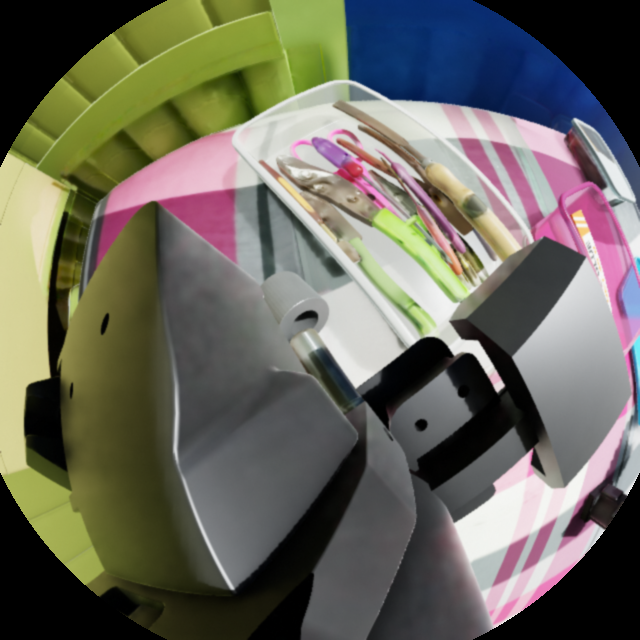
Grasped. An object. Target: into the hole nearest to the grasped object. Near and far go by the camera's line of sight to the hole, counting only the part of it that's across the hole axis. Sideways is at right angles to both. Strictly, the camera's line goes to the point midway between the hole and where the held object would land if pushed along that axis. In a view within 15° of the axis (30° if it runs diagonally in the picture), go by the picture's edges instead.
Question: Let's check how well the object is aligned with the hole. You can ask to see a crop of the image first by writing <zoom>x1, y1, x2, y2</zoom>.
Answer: <zoom>260, 290, 410, 440</zoom>
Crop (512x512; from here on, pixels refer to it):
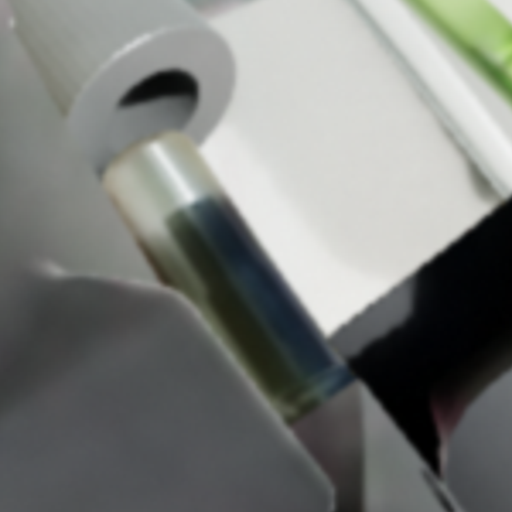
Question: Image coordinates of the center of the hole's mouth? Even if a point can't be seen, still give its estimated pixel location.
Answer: [153, 114]
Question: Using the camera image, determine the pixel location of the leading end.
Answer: [145, 162]
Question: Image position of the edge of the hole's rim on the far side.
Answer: [173, 139]
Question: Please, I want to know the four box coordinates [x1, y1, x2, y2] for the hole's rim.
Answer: [105, 69, 199, 157]
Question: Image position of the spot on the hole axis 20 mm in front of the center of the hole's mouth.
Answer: [211, 179]
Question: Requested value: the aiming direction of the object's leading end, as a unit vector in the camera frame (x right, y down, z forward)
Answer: [-0.50, -0.71, 0.50]
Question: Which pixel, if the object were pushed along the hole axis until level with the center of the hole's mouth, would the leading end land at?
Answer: [138, 154]
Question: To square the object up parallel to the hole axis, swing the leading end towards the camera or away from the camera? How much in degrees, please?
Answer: away, 5°
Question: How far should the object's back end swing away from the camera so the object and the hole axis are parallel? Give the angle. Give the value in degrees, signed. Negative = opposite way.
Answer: -5
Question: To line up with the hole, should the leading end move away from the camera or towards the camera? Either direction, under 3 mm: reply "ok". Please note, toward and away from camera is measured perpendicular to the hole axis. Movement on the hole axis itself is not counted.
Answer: towards
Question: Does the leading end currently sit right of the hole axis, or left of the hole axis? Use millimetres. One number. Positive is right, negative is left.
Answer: -8
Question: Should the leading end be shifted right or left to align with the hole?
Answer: right
